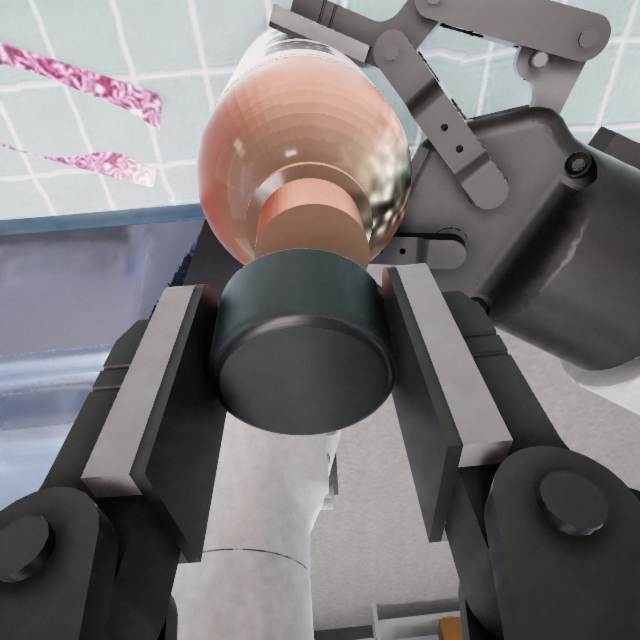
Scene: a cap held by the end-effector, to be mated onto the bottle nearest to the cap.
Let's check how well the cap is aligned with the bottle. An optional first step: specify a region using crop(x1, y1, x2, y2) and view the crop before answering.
crop(130, 170, 400, 440)
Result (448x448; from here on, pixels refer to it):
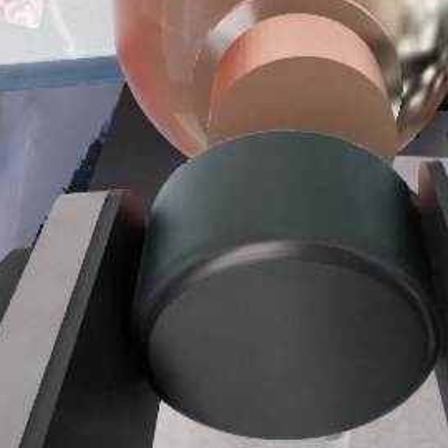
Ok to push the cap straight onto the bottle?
No. Tilt the cap's rear end 3.3° towards the camera, pivoting on its leading end. Shift the cap 3 mm right and 2 mm towards the camera. Then push it straight on.
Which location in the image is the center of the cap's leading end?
(286, 244)
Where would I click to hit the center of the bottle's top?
(303, 146)
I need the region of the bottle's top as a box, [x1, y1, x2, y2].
[206, 56, 397, 223]
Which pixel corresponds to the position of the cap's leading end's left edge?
(150, 252)
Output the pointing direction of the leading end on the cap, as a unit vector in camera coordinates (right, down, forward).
[-0.04, -0.67, 0.74]
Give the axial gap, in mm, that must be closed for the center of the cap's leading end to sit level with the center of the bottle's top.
18 mm
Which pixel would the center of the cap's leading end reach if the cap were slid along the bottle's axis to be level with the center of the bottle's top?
(282, 159)
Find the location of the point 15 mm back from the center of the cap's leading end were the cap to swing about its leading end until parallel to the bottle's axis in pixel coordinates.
(291, 342)
